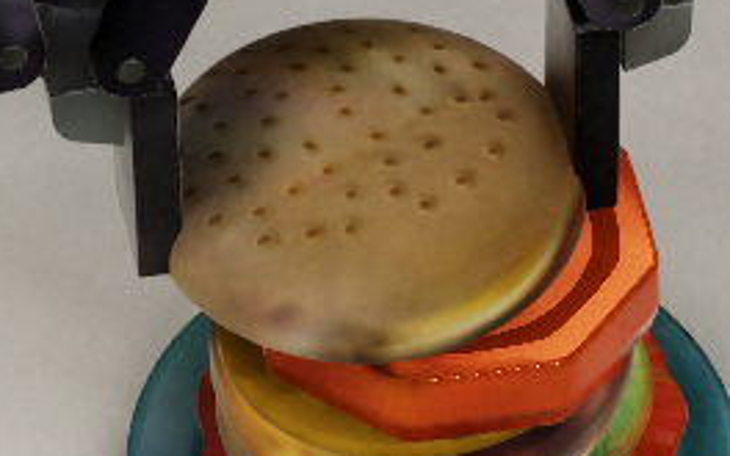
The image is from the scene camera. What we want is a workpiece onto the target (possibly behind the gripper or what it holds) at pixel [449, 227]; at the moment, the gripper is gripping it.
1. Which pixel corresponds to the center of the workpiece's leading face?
[364, 215]
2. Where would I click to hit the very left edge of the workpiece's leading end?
[143, 215]
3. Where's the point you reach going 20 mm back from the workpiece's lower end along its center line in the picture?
[363, 118]
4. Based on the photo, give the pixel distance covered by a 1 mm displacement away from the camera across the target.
4.7
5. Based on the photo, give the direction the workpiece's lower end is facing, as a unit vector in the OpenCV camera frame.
[0.02, 0.74, 0.67]
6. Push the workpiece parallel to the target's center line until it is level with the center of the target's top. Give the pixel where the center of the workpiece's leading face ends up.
[364, 228]
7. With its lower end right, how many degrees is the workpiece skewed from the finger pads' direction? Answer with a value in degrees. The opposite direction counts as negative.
0
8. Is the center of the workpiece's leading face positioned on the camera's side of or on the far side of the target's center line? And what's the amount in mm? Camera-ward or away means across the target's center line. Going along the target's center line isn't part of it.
camera's side, 1 mm
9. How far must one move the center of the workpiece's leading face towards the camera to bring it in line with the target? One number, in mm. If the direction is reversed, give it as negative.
-1
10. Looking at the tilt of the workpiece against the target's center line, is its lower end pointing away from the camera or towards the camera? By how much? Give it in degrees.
towards, 4 degrees
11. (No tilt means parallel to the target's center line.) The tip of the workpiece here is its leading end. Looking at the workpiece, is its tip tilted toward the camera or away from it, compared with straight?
toward
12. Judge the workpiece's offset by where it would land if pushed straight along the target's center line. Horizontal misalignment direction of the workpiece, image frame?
left
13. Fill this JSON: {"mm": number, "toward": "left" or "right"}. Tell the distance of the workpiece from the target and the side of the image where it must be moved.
{"mm": 13, "toward": "right"}
